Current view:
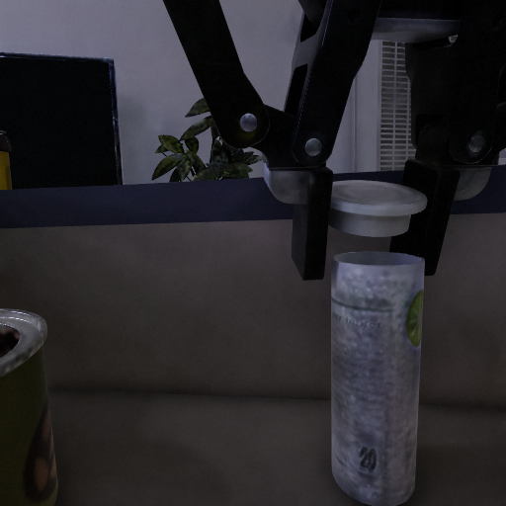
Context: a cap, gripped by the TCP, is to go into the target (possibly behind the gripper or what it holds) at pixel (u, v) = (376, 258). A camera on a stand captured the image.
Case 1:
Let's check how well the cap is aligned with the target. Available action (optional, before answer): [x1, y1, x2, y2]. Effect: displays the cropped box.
[296, 100, 506, 310]
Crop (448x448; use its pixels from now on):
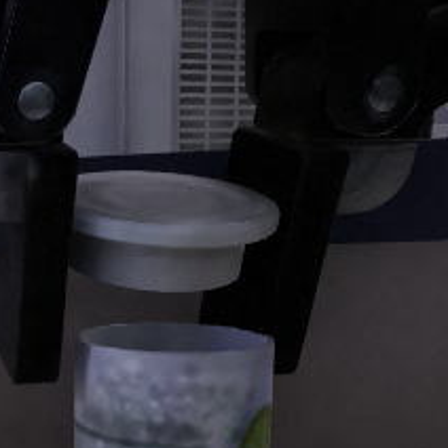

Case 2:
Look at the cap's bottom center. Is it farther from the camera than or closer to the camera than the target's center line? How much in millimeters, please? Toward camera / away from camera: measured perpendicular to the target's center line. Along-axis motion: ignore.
Farther, 3.3 mm

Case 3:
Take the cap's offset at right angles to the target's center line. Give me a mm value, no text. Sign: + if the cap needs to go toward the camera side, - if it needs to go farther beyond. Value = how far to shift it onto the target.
3.3

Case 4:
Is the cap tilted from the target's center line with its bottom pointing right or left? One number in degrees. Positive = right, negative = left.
-6.8

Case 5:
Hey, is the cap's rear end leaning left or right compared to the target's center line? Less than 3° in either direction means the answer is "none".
Right

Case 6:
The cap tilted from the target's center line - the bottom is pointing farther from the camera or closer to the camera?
Farther

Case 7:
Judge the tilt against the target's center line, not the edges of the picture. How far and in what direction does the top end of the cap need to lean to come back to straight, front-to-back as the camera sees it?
14.3° away from the camera
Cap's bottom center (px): (148, 260)
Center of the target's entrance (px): (170, 336)
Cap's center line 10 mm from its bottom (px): (157, 200)
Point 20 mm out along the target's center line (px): (172, 209)
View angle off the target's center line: 80.7°
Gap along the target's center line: 11.8 mm
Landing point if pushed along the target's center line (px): (147, 333)
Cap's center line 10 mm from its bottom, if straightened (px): (149, 198)
